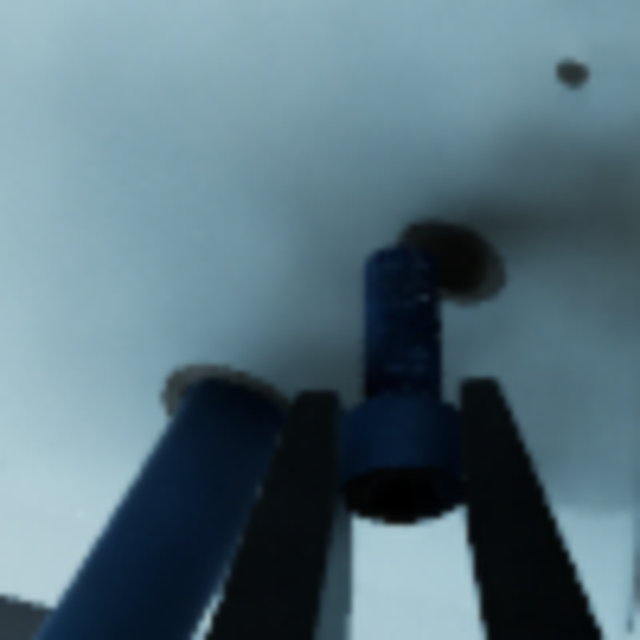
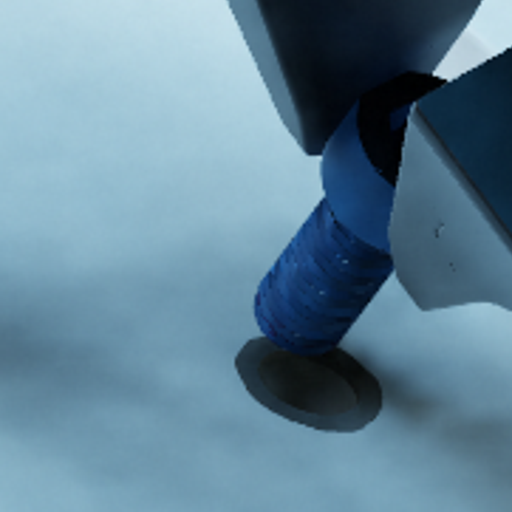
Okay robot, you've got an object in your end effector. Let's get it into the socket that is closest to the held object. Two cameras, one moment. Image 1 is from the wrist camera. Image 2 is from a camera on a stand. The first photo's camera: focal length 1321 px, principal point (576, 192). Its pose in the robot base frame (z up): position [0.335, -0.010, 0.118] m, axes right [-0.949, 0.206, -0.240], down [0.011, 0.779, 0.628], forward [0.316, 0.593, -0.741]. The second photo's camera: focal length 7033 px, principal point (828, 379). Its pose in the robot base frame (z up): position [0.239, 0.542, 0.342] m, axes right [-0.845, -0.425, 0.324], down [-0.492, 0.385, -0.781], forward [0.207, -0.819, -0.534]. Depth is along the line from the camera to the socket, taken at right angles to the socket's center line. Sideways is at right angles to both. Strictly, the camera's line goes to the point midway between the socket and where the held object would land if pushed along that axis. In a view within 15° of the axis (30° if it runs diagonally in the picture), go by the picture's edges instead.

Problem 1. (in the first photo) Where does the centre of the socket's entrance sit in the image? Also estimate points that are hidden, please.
(450, 264)

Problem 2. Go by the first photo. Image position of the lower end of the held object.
(401, 264)

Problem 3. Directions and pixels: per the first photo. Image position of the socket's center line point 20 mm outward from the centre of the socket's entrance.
(389, 395)

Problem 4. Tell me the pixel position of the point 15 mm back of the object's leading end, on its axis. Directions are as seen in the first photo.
(402, 380)

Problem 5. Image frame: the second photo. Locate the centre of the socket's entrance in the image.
(309, 381)

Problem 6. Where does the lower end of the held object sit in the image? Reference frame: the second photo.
(298, 313)

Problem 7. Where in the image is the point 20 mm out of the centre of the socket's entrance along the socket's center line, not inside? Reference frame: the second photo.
(379, 190)

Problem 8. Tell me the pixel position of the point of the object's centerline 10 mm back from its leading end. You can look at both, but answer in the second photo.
(344, 252)

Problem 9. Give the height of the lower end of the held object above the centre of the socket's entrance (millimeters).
3.3

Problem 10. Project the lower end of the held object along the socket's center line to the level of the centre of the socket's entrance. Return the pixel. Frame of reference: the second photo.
(287, 344)

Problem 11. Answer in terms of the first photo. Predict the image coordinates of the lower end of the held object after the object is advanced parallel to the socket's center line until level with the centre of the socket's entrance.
(411, 244)

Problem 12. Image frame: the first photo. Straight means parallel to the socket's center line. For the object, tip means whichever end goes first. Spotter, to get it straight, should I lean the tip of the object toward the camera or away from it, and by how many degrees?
Away from the camera, 3°

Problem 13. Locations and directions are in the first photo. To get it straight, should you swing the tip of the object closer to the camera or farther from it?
farther

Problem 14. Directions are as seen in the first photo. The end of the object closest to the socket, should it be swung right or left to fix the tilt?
It should be swung right.

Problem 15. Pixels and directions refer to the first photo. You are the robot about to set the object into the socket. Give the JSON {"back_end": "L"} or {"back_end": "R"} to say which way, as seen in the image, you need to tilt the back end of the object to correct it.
{"back_end": "L"}

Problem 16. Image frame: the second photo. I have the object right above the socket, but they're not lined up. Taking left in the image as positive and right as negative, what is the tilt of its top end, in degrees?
-11°
